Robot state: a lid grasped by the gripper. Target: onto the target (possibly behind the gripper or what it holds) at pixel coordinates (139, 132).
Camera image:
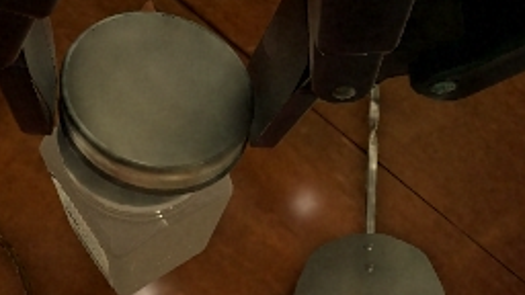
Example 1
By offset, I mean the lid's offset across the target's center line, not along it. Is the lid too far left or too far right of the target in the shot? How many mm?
Right, 5 mm

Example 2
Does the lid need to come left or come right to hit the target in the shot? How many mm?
Left, 5 mm

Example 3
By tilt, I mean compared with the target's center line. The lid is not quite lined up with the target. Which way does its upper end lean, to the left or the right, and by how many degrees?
To the right, 3°

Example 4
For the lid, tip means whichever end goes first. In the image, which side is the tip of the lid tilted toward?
Left

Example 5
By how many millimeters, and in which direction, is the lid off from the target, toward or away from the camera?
2 mm away from the camera

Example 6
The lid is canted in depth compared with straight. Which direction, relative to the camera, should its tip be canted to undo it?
Away from the camera

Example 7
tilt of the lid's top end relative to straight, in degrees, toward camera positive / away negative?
-7°
